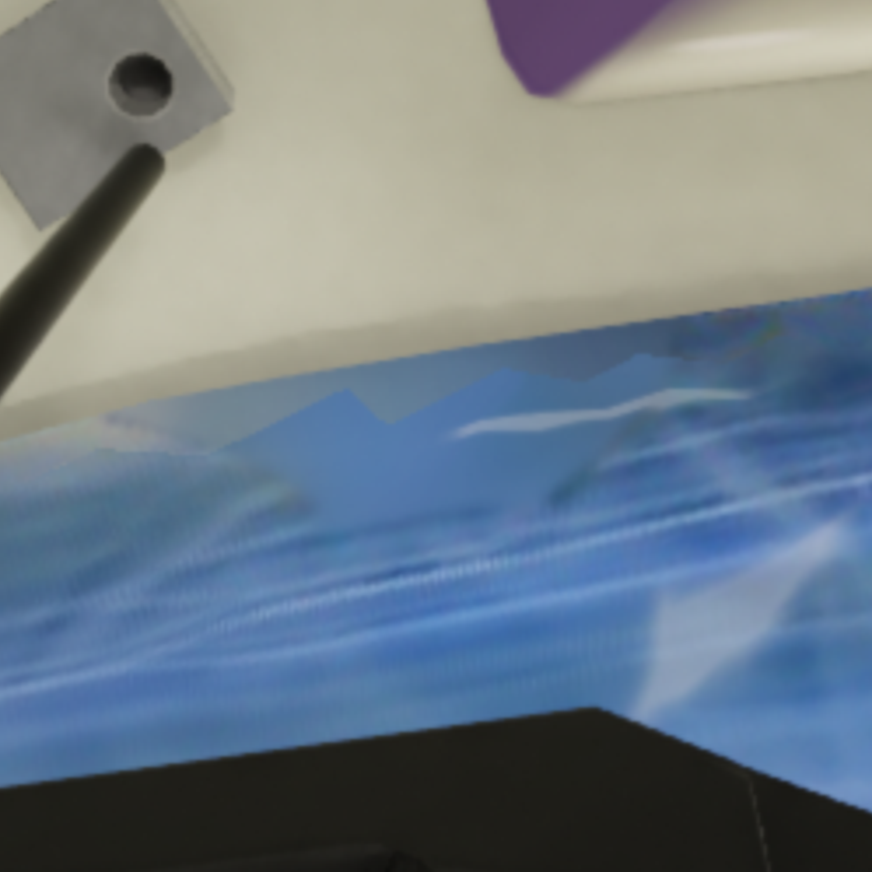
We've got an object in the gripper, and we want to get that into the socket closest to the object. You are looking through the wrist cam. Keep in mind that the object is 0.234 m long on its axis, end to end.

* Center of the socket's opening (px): [140, 85]
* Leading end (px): [143, 165]
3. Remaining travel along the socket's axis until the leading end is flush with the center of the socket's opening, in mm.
Hard to tell when looking along the axis: about 0 to 24 mm. A side view would settle it.
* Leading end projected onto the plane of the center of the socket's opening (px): [148, 152]
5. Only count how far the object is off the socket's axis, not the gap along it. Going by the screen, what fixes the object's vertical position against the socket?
Bring it higher
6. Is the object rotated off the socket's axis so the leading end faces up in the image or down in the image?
Up
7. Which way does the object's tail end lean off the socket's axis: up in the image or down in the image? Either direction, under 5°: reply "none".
none
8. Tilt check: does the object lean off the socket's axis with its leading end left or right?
Right
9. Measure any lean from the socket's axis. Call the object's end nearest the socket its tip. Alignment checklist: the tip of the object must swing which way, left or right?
left
